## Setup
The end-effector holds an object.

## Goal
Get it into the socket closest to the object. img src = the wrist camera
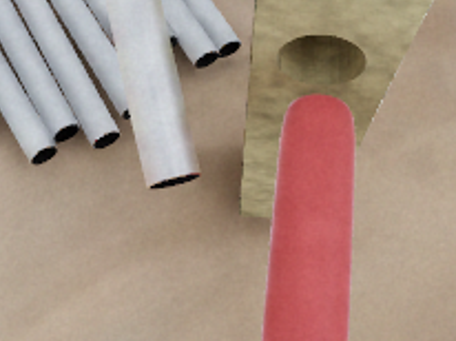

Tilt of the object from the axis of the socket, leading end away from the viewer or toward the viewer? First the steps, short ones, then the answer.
If it were straight, the object would be seen about 57° from end-on
It's seen about 54° from end-on
Its tail end leans 57 - 54 = 3° toward the viewer, so its leading end points away from the viewer
Answer: away

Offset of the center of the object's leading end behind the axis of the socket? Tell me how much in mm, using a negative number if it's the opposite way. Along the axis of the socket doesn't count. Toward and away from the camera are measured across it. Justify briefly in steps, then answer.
Leading end at (319, 111), socket at (321, 61)
Gap along the axis ≈ 7.7 mm
Pushed straight in, it lands at (321, 78)
Its miss has a component of 16.9 px away from the viewer
Scale that way ≈ 3.08 px/mm
Offset = 16.9 / 3.08 = 5.5 mm
Answer: 5.5

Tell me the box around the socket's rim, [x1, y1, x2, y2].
[276, 34, 366, 85]

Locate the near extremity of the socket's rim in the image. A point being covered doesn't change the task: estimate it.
(322, 34)

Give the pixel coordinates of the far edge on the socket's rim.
(320, 85)

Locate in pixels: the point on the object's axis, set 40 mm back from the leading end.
(306, 317)

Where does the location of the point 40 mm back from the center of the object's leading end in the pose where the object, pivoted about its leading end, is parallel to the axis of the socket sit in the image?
(309, 320)
